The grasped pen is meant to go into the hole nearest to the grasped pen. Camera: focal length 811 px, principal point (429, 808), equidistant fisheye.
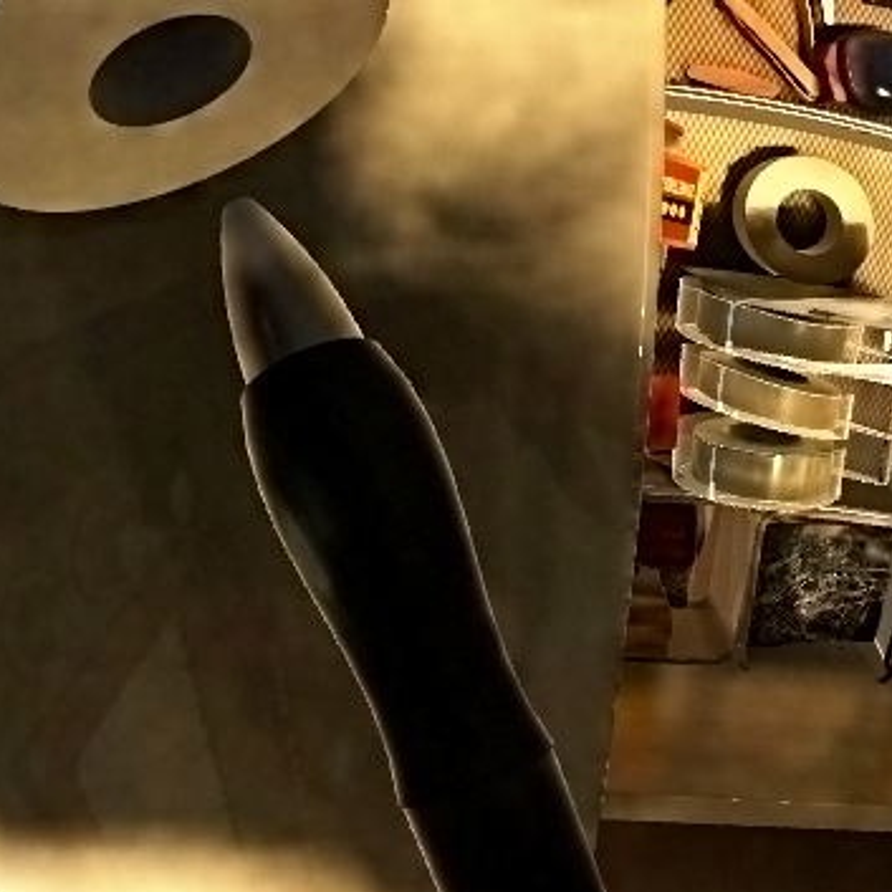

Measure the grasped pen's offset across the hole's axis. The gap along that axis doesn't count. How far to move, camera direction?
2.2 mm toward the camera.

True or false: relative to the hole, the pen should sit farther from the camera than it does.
False

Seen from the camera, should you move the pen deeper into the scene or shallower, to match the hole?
Shallower

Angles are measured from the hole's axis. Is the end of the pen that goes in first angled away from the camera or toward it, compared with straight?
away

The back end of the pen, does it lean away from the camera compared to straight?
No

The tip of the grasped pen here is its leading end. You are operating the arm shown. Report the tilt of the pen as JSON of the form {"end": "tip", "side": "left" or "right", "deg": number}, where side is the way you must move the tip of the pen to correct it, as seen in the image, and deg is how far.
{"end": "tip", "side": "left", "deg": 2}

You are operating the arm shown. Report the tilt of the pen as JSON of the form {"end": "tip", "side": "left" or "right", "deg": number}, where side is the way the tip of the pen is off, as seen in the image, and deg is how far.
{"end": "tip", "side": "right", "deg": 2}

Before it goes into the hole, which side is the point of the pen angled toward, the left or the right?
It's angled toward the right.
